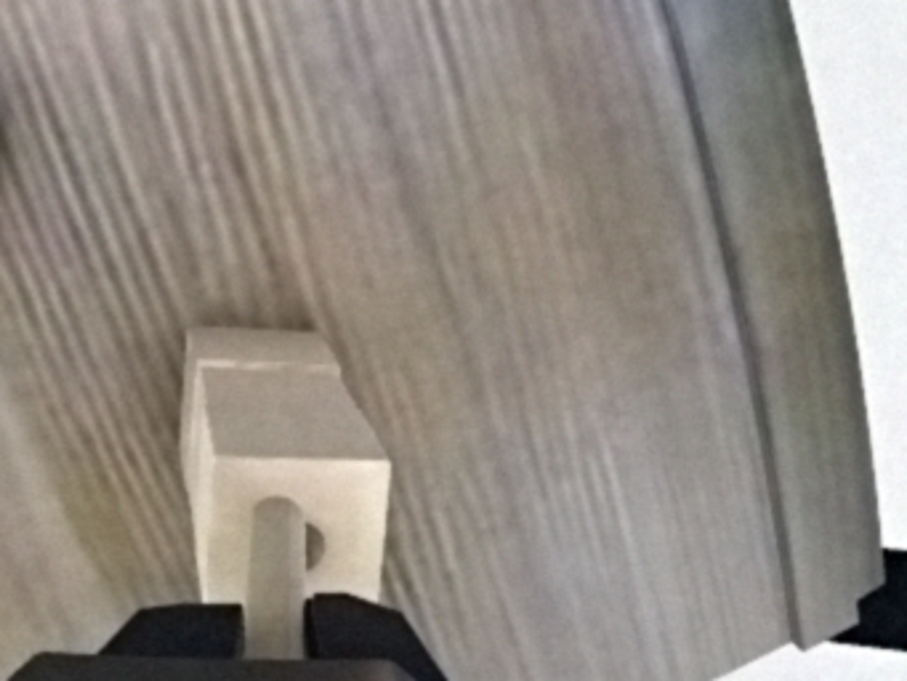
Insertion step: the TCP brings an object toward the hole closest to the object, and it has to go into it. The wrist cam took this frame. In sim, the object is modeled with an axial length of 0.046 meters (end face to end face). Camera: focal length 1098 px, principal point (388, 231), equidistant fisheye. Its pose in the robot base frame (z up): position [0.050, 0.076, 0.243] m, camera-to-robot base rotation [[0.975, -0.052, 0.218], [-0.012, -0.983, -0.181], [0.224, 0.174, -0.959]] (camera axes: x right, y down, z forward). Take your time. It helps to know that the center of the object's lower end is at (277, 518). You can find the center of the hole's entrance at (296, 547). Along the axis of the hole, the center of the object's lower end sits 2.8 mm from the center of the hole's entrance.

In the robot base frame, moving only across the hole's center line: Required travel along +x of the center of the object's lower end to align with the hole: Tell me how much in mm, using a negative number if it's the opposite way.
3.2
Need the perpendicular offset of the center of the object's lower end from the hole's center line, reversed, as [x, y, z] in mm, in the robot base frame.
[3.2, -7.0, 0.0]
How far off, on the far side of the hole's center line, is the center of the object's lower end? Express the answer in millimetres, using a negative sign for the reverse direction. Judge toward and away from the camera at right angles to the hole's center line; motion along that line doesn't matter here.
-7.5
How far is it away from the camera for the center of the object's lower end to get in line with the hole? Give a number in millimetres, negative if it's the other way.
7.5
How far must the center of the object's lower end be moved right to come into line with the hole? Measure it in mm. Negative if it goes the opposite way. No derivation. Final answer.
1.5
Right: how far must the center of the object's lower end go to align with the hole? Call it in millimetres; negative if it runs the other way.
1.5
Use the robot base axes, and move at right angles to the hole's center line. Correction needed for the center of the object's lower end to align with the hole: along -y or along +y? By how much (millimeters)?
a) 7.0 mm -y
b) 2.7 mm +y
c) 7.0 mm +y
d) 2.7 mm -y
a
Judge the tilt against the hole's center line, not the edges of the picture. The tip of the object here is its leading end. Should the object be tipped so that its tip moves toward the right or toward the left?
Its tip should move toward the left.
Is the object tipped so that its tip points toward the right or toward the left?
Its tip points toward the right.
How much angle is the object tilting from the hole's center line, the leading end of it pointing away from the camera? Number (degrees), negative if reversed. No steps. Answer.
-3
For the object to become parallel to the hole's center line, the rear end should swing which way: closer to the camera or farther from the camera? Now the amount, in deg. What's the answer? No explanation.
3° closer
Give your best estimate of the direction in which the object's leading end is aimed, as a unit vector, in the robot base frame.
[0.15, 0.08, -0.99]
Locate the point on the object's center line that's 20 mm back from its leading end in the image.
(275, 588)
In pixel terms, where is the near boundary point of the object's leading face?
(269, 495)
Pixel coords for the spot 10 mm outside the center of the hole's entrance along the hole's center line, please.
(306, 576)
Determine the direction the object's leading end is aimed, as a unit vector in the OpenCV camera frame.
[-0.08, -0.26, 0.96]
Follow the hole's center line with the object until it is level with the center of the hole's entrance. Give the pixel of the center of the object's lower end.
(274, 511)
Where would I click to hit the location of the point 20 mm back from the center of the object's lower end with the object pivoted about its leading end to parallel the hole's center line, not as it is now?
(296, 577)
